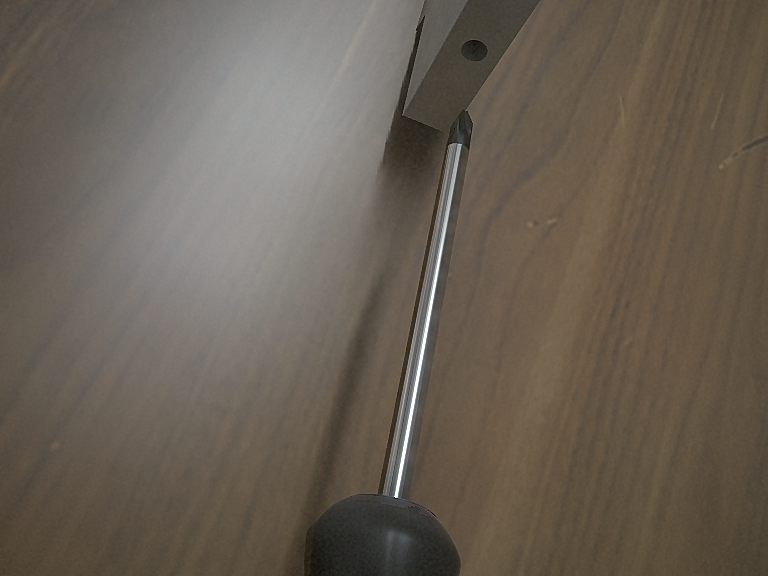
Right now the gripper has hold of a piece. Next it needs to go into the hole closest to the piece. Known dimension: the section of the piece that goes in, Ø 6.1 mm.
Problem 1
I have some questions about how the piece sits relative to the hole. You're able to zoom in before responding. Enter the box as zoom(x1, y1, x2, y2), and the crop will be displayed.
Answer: zoom(370, 0, 580, 210)
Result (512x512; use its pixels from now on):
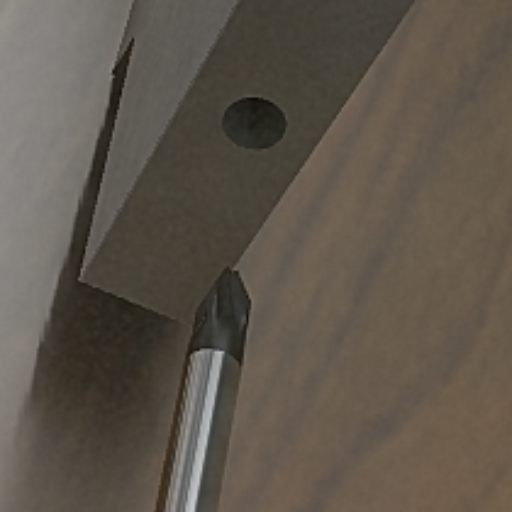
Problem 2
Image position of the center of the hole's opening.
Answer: (254, 123)
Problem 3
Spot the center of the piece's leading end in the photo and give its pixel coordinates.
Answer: (230, 272)
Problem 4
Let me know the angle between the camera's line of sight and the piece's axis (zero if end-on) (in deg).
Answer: 44°
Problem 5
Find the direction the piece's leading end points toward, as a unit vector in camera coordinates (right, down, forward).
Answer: [0.19, -0.84, 0.51]
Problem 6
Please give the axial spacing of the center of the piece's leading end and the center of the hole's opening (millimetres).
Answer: 26.3 mm
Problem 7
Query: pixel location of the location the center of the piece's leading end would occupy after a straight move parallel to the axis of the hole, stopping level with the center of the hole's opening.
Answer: (258, 107)
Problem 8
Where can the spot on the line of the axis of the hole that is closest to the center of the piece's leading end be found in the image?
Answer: (226, 288)
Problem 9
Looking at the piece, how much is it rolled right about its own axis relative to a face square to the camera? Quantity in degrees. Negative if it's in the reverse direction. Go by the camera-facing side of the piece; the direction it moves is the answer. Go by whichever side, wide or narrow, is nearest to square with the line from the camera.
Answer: 18
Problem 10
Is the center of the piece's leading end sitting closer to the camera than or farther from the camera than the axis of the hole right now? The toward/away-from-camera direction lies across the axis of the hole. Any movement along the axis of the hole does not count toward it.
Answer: closer
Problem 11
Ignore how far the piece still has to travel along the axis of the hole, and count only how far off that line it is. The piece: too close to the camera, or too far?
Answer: Too close
